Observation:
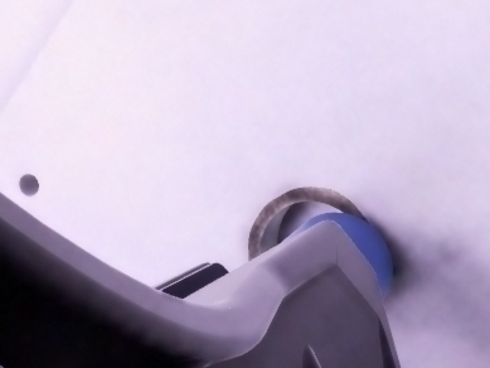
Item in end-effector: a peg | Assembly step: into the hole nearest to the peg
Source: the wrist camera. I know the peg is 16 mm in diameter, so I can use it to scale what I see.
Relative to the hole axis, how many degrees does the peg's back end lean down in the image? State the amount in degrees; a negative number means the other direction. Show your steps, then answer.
Leading end at (340, 264)
10 mm back along its center line: (321, 285)
If it were straight, that would be at (317, 283)
The difference has a component of 1.5 px down in the image
At about 7.02 px/mm, that's 1.5 / 7.02 = 0.2 mm
Its back end leans asin(0.2 / 10) = 1° that way, so its leading end points up in the image
Answer: +1
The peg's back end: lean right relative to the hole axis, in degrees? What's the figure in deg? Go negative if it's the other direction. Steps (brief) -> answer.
Leading end at (340, 264)
10 mm back along its center line: (321, 285)
If it were straight, that would be at (317, 283)
The difference has a component of 4.0 px right
At about 6.82 px/mm, that's 4.0 / 6.82 = 0.6 mm
Its back end leans asin(0.6 / 10) = 3° that way, so its leading end points left
Answer: +3
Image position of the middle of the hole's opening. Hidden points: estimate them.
(313, 259)
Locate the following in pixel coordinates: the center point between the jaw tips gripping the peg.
(280, 267)
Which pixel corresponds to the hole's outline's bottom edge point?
(313, 316)
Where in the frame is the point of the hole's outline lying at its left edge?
(258, 253)
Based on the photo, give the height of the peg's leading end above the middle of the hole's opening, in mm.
2.9 mm
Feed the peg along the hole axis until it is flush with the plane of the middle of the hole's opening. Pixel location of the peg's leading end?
(346, 259)
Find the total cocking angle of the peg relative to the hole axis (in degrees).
4 degrees
